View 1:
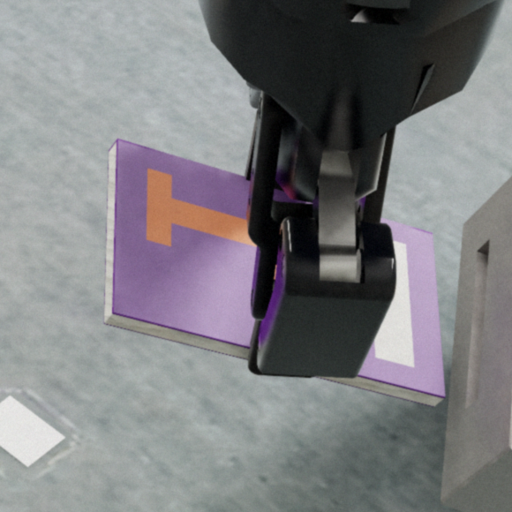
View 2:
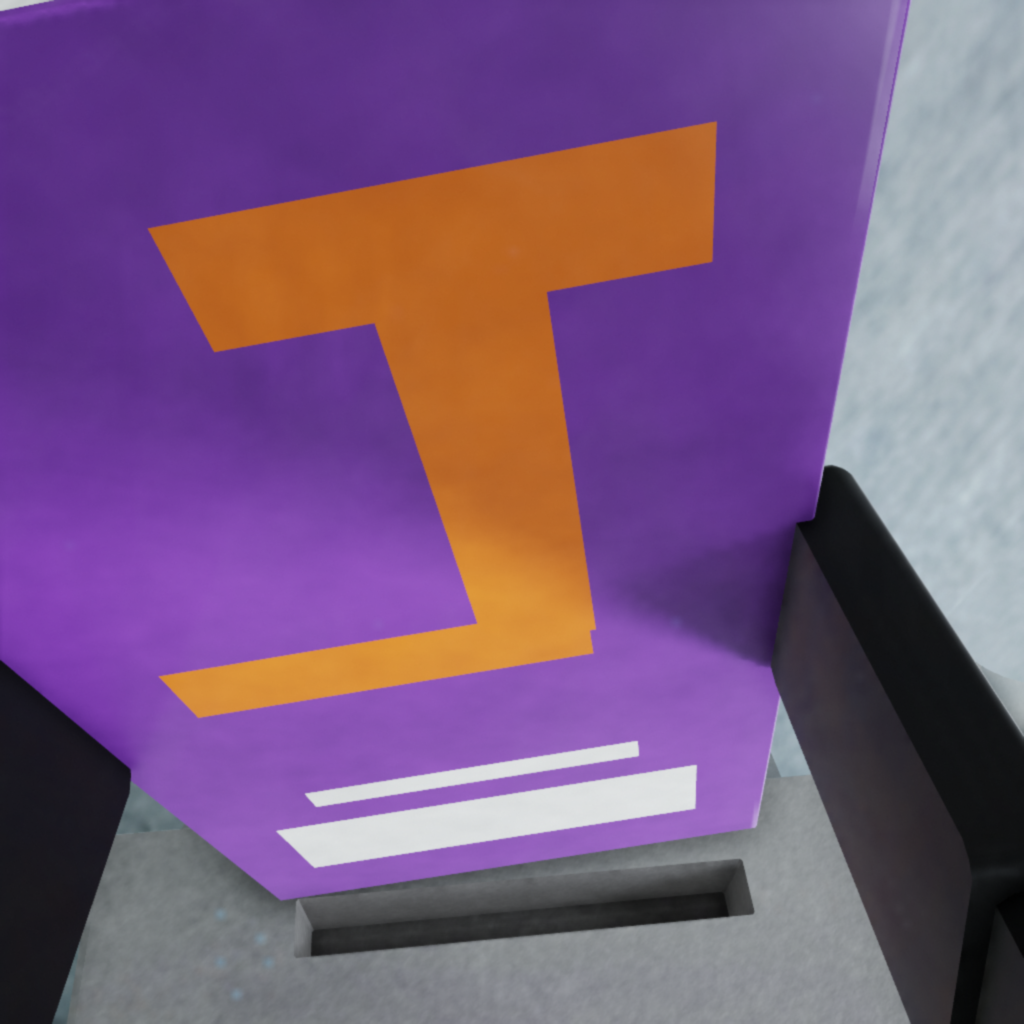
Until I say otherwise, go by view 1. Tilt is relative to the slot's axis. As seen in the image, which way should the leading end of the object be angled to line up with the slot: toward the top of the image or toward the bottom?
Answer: bottom
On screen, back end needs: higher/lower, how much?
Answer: Higher, 5°
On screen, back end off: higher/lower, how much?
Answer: Lower, 5°
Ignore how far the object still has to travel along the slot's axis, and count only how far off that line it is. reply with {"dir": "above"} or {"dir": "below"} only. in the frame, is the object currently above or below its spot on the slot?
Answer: {"dir": "below"}
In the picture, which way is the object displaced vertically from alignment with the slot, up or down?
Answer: Down
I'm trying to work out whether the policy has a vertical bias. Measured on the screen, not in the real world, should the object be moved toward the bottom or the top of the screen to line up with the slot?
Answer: Top
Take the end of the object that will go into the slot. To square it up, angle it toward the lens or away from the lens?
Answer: Toward the lens
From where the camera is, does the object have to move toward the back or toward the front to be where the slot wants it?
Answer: front
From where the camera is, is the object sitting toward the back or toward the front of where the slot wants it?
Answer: back
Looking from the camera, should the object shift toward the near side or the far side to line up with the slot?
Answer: Near side
